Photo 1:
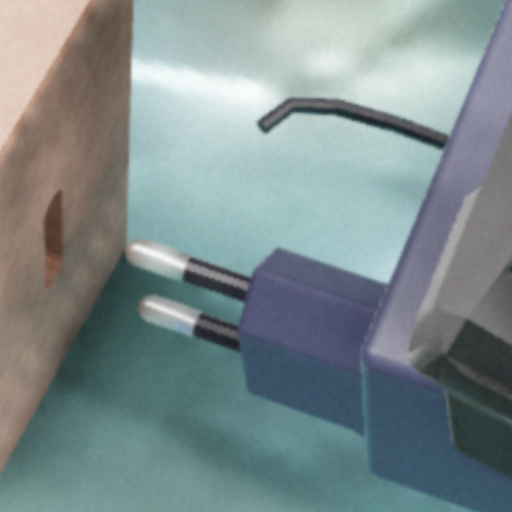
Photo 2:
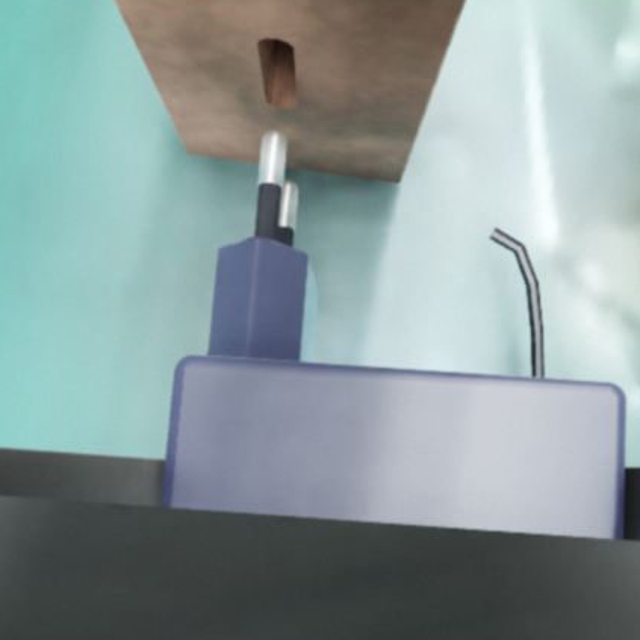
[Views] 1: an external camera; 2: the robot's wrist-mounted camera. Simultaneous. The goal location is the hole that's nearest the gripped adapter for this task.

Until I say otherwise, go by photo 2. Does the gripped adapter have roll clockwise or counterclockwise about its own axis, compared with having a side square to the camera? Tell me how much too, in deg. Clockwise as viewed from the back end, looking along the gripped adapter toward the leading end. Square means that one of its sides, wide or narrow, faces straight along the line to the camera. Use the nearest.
9° counterclockwise
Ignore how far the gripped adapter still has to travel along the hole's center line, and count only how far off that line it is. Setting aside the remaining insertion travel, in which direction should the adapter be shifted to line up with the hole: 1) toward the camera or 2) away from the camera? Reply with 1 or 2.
1
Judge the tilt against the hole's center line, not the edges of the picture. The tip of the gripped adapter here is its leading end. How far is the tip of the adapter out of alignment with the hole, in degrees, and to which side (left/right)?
2 degrees, left
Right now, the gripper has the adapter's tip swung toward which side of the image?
Left
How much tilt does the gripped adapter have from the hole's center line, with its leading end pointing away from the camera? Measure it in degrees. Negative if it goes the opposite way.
5
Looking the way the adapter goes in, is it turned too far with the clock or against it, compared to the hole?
Against it
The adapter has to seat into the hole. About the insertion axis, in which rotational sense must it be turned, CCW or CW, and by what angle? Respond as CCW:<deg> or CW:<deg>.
CW:5
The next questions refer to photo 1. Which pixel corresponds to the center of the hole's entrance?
(53,240)
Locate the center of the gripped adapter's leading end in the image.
(133,276)
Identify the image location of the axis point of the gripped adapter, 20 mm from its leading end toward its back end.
(266,322)
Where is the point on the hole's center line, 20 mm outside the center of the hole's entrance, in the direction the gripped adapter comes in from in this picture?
(183,297)
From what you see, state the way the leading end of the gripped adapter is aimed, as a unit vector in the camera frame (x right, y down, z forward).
[-0.93, -0.31, 0.21]
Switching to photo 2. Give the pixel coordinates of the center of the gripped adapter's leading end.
(282,158)
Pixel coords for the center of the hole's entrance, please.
(278,77)
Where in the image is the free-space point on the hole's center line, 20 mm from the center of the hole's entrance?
(263,199)
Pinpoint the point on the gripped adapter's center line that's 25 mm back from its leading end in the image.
(269,305)
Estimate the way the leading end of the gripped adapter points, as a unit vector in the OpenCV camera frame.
[0.07, -0.99, 0.12]
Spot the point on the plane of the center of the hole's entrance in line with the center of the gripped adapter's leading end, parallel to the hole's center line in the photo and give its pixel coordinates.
(290,90)
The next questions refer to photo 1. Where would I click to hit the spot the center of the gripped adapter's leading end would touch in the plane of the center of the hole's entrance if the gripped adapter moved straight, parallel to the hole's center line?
(59,244)
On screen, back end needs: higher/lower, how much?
Lower, 4°
